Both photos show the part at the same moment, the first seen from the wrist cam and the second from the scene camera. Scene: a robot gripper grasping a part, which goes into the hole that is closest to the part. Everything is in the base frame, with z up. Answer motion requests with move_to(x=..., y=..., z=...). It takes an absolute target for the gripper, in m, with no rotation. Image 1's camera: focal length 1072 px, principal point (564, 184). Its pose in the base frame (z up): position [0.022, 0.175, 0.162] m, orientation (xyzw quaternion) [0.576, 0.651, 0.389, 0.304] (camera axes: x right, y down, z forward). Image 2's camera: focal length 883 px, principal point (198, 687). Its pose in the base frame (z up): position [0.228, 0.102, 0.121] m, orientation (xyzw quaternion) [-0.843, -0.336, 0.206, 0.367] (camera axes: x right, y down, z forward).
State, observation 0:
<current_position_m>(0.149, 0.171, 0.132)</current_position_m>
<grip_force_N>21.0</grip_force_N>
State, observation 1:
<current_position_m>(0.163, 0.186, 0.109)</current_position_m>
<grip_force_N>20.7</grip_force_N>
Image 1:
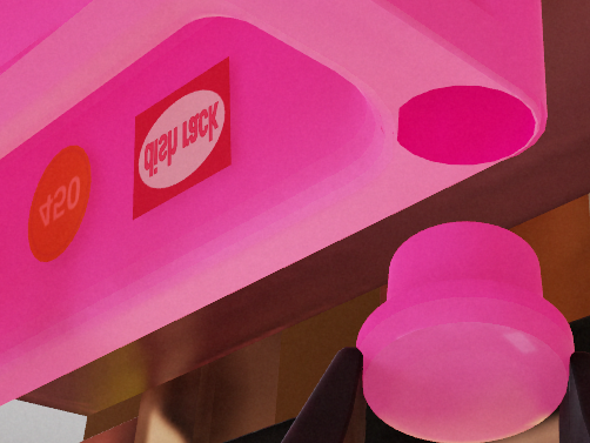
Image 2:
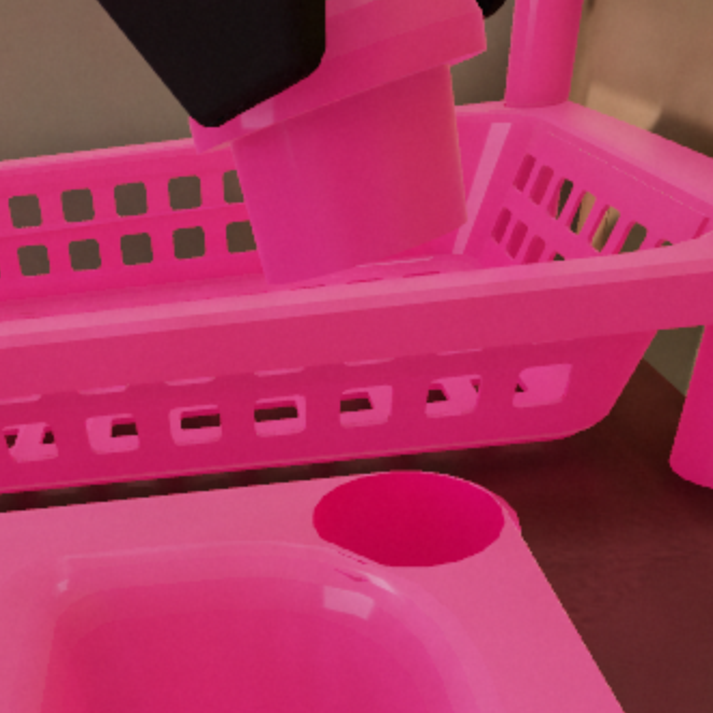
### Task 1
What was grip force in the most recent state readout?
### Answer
20.7 N
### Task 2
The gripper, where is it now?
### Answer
(0.163, 0.186, 0.109)
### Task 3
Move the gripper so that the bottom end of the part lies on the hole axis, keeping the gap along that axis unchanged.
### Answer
move_to(x=0.170, y=0.186, z=0.109)
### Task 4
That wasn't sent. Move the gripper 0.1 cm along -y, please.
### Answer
move_to(x=0.163, y=0.185, z=0.109)
